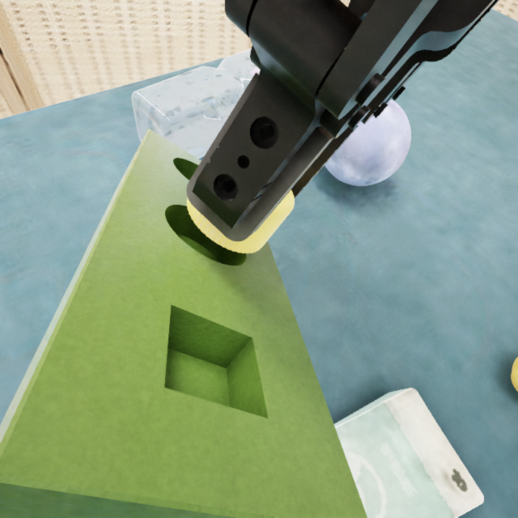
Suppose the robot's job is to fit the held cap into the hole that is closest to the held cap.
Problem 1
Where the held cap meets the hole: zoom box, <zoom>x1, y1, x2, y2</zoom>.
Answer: <zoom>130, 140, 310, 320</zoom>
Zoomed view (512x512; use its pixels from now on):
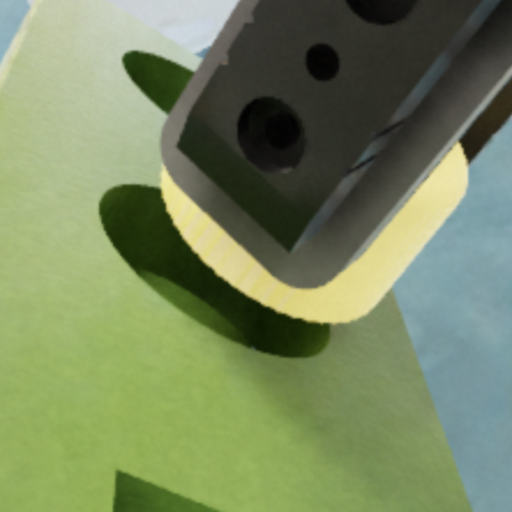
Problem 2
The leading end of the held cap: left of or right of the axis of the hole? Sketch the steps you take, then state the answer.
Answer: Leading end at [275, 228], hole at [220, 267]
Gap along the axis ≈ 6.2 mm
Pushed straight in, it lands at [247, 268]
Its miss has a component of 22.7 px right
Scale that way ≈ 8.49 px/mm
Offset = 22.7 / 8.49 = 2.7 mm
So: right
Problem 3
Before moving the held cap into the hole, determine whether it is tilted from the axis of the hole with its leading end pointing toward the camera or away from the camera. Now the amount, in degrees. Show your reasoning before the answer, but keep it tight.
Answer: If it were straight, the held cap would be seen about 71° from end-on
It's seen about 59° from end-on
Its tail end leans 71 - 59 = 12° toward the camera, so its leading end points away from the camera
So: 12° away
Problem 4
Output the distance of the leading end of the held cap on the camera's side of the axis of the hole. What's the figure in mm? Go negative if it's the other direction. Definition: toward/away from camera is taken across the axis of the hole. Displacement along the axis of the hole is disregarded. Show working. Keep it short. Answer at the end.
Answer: Leading end at [275, 228], hole at [220, 267]
Gap along the axis ≈ 6.2 mm
Pushed straight in, it lands at [247, 268]
Its miss has a component of 14.4 px away from the camera
Scale that way ≈ 3.18 px/mm
Offset = 14.4 / 3.18 = 4.5 mm
So: -4.5
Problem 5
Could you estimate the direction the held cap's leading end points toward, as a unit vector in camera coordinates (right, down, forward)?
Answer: [-0.55, 0.63, 0.55]
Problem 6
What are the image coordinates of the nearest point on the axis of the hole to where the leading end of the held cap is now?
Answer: [248, 226]
